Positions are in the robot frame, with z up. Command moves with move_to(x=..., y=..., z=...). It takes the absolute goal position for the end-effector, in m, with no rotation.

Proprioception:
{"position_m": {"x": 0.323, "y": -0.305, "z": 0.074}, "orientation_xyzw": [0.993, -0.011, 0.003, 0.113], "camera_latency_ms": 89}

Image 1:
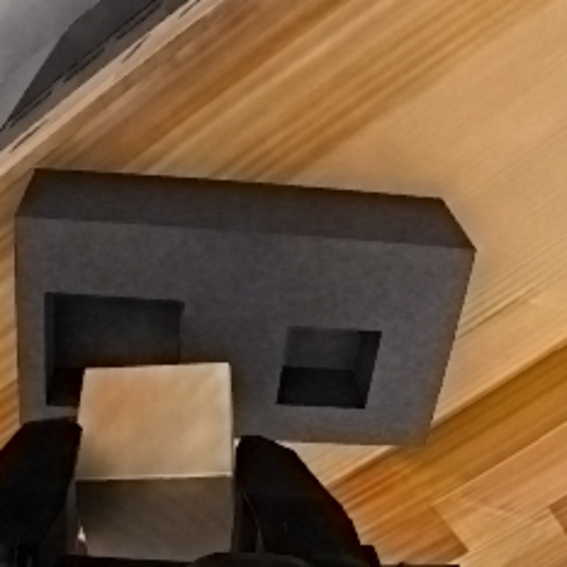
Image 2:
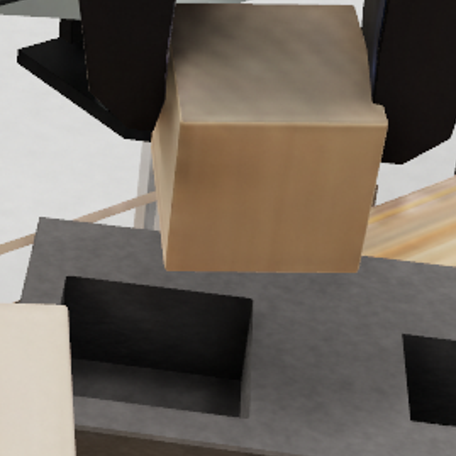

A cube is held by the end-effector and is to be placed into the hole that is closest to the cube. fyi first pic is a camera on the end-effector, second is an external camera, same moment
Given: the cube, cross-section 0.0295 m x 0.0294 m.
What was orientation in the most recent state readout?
[0.993, -0.011, 0.003, 0.113]

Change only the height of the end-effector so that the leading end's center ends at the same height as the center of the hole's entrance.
move_to(x=0.323, y=-0.305, z=0.048)

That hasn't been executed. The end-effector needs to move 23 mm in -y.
move_to(x=0.323, y=-0.328, z=0.074)
